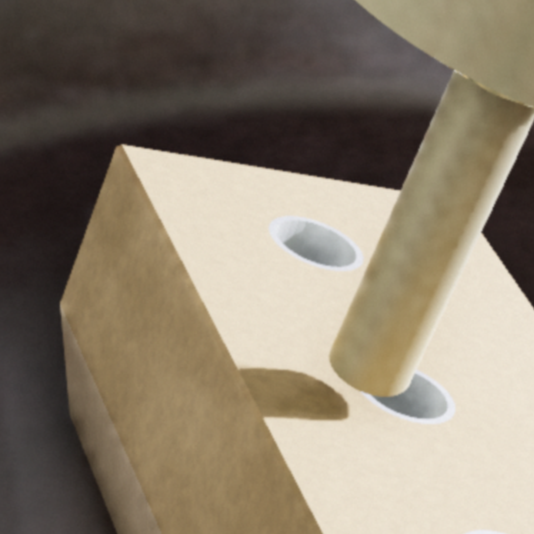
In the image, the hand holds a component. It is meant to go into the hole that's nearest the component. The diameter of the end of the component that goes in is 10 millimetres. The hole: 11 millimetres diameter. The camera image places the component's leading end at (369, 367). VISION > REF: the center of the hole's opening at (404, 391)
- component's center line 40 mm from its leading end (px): (495, 93)
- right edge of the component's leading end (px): (409, 384)
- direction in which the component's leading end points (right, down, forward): [-0.39, 0.74, 0.55]
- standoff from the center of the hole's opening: 4.8 mm
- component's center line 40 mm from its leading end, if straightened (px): (497, 69)
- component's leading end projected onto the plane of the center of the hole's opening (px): (355, 400)
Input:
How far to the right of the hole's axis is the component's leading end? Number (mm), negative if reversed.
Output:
-4.9
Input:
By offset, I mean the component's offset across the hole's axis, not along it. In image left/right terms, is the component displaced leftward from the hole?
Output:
Yes
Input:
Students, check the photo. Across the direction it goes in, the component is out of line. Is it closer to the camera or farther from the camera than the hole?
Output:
Closer
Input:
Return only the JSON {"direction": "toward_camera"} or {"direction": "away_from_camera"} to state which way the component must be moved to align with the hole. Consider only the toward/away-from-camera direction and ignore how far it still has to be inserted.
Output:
{"direction": "away_from_camera"}
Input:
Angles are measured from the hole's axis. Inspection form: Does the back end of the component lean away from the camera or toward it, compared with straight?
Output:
The back end leans 8° toward the camera.
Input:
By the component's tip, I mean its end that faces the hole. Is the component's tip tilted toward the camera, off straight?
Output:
No.
